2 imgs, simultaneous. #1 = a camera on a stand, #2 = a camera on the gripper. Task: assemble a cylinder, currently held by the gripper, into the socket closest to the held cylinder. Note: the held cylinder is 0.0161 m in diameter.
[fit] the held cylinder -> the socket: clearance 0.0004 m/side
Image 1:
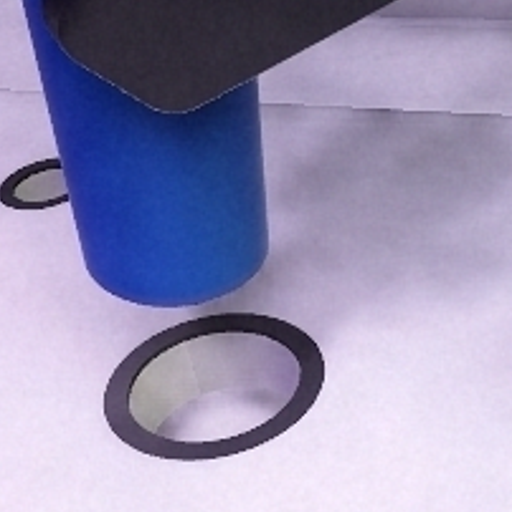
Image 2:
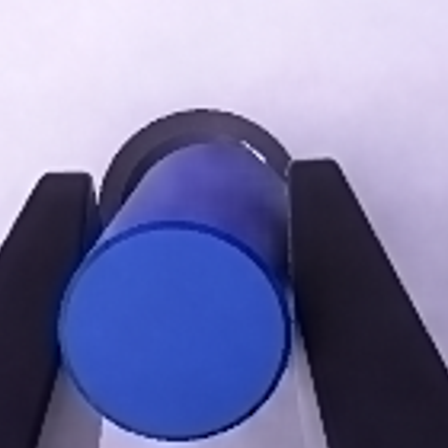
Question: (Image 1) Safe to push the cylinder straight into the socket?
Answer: Not yet. Tilt the cylinder's rear end 5 degrees to the left and 7 degrees away from the viewer, pivoting on its leading end. Then push it straight in.
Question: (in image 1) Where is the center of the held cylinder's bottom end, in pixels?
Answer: [177, 249]
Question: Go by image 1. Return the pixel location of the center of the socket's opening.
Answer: [213, 381]
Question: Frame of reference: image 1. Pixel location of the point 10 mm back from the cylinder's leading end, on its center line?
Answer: [162, 151]
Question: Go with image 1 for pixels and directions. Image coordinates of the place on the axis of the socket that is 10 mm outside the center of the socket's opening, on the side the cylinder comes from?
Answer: [190, 298]
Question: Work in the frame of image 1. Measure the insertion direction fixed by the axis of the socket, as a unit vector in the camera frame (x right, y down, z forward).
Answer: [0.12, 0.69, 0.72]
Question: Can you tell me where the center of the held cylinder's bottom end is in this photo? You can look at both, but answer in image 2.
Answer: [212, 224]
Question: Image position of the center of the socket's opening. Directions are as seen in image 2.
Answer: [202, 211]
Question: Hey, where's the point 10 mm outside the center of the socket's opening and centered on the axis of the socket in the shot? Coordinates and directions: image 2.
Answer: [210, 219]
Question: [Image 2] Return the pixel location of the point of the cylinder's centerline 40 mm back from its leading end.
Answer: [183, 307]
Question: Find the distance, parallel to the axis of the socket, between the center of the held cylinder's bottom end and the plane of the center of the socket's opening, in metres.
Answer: 0.015 m
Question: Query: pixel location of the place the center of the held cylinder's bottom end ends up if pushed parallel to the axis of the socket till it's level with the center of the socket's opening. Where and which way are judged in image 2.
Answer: [199, 211]
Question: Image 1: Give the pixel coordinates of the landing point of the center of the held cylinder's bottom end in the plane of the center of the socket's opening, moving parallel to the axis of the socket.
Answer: [214, 383]
